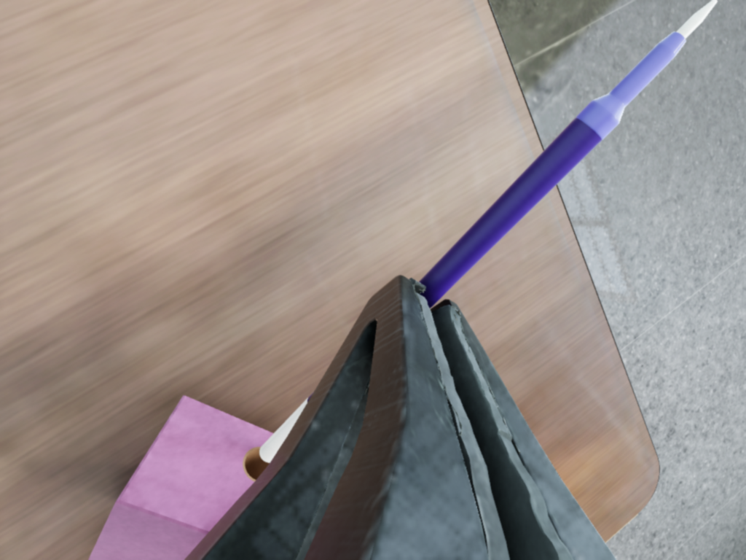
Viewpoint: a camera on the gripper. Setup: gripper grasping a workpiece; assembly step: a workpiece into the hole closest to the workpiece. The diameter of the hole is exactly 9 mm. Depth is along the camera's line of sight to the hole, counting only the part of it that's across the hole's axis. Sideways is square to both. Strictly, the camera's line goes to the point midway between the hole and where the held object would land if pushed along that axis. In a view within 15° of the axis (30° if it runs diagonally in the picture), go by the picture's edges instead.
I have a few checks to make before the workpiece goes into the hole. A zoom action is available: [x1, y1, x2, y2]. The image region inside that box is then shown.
[230, 420, 330, 520]
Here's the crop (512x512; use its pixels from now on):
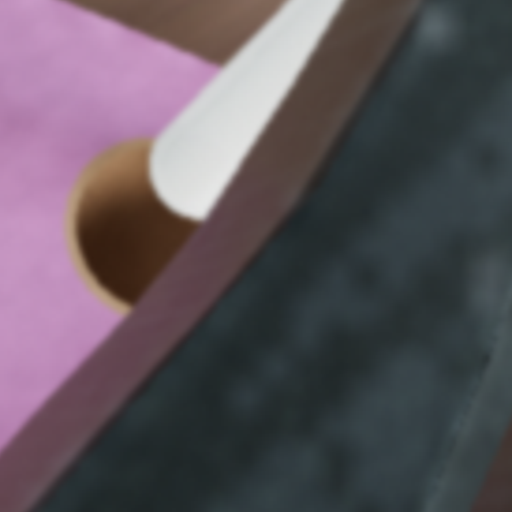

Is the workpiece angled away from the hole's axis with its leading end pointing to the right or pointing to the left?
left

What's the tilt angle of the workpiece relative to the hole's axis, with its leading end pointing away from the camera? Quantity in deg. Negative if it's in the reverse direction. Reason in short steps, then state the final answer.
Leading end at (195, 169)
10 mm back along its center line: (284, 79)
If it were straight, that would be at (272, 67)
The difference has a component of 1.2 px nearer to the camera
At about 16.24 px/mm, that's 1.2 / 16.24 = 0.1 mm
Its back end leans asin(0.1 / 10) = 1° that way, so its leading end points further from the camera
=> 1

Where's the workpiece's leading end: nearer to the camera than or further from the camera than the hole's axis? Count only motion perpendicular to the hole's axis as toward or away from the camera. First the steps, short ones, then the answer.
Leading end at (195, 169), hole at (159, 227)
Gap along the axis ≈ 1.0 mm
Pushed straight in, it lands at (188, 178)
Its miss has a component of 56.9 px further from the camera
Scale that way ≈ 17.11 px/mm
Offset = 56.9 / 17.11 = 3.3 mm
=> further

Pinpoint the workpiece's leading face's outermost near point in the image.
(168, 205)

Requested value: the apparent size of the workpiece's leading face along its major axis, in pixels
100

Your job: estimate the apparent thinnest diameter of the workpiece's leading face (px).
88

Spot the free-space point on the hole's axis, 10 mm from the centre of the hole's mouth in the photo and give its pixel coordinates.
(235, 125)

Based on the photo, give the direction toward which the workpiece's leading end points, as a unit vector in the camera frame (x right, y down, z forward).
[-0.59, 0.67, 0.45]

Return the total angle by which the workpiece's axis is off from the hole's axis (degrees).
5
